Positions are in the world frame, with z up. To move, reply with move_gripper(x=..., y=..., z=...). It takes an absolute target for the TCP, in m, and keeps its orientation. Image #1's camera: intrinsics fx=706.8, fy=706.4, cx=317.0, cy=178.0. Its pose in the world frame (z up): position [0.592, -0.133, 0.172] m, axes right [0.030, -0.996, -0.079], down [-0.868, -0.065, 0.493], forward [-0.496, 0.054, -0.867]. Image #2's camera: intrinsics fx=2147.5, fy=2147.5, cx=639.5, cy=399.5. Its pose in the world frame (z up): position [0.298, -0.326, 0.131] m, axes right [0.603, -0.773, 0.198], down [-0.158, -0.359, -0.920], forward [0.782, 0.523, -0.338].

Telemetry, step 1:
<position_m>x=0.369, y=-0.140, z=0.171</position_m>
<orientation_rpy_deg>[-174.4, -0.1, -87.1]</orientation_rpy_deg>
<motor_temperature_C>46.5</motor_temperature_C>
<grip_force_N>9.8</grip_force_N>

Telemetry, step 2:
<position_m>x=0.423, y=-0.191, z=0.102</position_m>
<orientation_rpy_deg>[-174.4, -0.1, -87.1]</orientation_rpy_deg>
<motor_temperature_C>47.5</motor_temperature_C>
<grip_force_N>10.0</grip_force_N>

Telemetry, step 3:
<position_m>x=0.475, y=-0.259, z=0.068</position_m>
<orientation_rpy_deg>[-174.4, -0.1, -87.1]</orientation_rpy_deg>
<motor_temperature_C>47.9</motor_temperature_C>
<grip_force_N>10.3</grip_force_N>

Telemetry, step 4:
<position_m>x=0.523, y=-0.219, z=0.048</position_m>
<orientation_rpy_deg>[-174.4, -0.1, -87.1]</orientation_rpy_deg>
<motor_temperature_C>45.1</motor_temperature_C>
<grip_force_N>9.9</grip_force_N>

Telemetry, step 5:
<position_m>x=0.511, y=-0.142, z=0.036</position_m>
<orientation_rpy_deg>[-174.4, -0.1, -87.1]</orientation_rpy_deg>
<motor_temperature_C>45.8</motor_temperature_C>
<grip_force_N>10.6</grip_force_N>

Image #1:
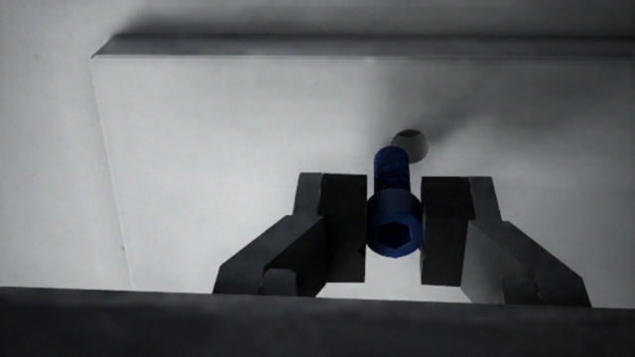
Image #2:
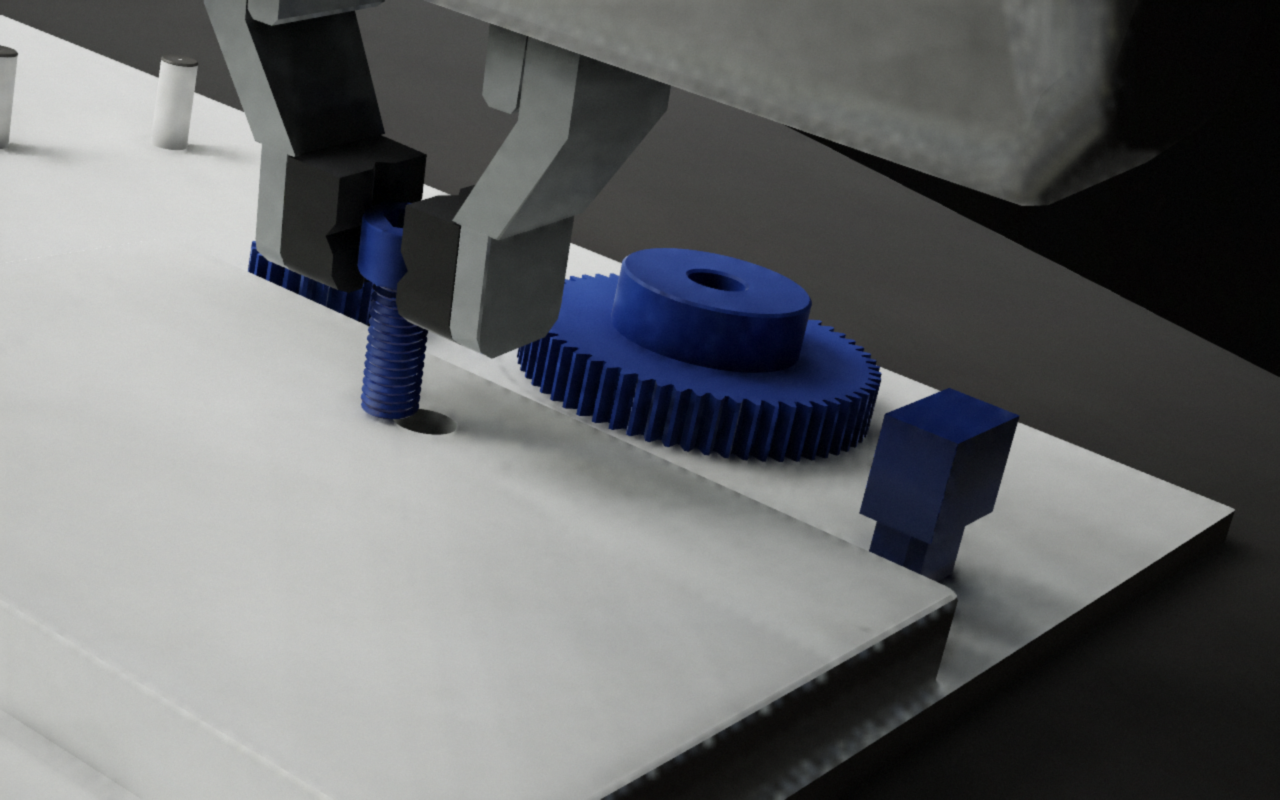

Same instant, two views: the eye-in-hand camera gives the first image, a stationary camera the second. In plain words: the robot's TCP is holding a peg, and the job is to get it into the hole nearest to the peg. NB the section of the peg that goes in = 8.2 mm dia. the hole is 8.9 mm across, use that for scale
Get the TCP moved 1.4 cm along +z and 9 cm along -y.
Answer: move_gripper(x=0.511, y=-0.232, z=0.050)
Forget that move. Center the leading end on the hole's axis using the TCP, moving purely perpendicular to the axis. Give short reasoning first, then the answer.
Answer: Now at x=0.511, y=-0.142, z=0.036
Move by x=0.003, y=-0.004, z=0.000
x: 0.511 + 0.003 = 0.514
y: -0.142 - 0.004 = -0.146
z: 0.036 + 0.000 = 0.036
Answer: move_gripper(x=0.514, y=-0.146, z=0.036)
